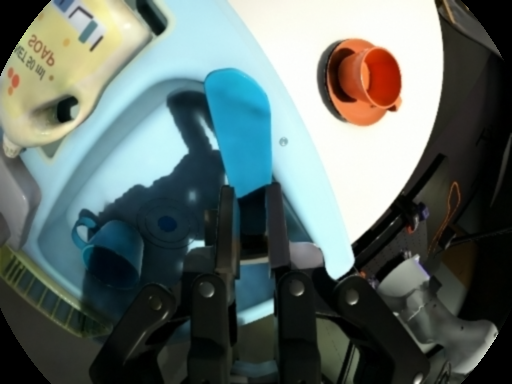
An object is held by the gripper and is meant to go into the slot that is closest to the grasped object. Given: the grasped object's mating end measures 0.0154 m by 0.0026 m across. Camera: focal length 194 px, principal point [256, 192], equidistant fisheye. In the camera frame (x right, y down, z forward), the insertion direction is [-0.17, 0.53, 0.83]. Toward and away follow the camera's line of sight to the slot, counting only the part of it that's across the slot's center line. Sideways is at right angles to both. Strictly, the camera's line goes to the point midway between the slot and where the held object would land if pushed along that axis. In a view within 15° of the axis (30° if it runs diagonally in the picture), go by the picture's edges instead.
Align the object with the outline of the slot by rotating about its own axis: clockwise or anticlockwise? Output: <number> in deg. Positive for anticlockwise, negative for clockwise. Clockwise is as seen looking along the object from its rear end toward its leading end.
5

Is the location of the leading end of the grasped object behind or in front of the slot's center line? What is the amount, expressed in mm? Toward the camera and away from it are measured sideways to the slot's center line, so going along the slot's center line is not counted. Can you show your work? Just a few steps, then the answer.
Leading end at [254, 233], slot at [254, 245]
Gap along the axis ≈ 2.4 mm
Pushed straight in, it lands at [253, 234]
Its miss has a component of 9.5 px away from the viewer
Scale that way ≈ 1.39 px/mm
Offset = 9.5 / 1.39 = 6.8 mm
Answer: behind, 6.8 mm

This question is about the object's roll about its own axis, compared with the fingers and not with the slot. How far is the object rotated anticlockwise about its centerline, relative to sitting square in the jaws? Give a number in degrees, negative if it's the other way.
1

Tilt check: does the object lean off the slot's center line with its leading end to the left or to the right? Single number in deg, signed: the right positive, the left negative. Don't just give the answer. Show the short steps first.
Leading end at [254, 233]
50 mm back along its center line: [248, 191]
If it were straight, that would be at [272, 193]
The difference has a component of 23.0 px to the left
At about 2.25 px/mm, that's 23.0 / 2.25 = 10.2 mm
Its rear end leans asin(10.2 / 50) = 12° that way, so its leading end points to the right
Answer: 12

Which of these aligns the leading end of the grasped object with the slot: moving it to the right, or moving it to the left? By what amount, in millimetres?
right, 3.6 mm

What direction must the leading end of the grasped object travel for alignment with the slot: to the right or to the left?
right
